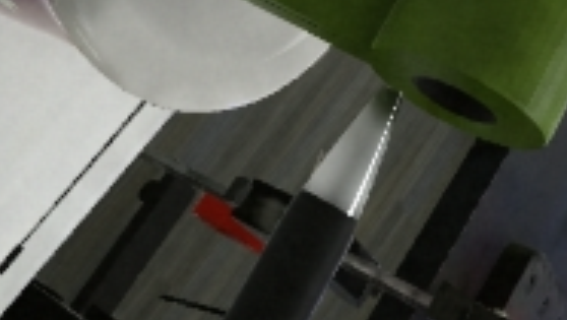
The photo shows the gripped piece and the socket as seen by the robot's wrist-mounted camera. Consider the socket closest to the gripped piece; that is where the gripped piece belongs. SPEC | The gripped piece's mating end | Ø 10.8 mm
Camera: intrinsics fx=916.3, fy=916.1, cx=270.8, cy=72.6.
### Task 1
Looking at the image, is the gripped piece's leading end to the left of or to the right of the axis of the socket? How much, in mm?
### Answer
left, 8 mm
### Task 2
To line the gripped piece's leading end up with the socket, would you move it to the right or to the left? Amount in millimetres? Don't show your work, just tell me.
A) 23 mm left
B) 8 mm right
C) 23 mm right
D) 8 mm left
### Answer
B
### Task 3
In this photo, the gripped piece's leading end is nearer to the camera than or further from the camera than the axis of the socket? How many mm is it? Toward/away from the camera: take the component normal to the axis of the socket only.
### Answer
further, 5 mm
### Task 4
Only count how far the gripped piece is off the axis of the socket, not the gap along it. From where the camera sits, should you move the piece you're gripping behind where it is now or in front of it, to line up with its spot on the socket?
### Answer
In front
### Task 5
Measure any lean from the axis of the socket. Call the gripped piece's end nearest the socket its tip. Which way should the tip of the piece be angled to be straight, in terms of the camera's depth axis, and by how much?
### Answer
Away from the camera, 4.0°
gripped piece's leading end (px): (392, 91)
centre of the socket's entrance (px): (453, 100)
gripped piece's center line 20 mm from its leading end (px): (326, 211)
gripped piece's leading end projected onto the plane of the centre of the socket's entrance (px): (398, 81)
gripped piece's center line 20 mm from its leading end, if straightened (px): (326, 210)
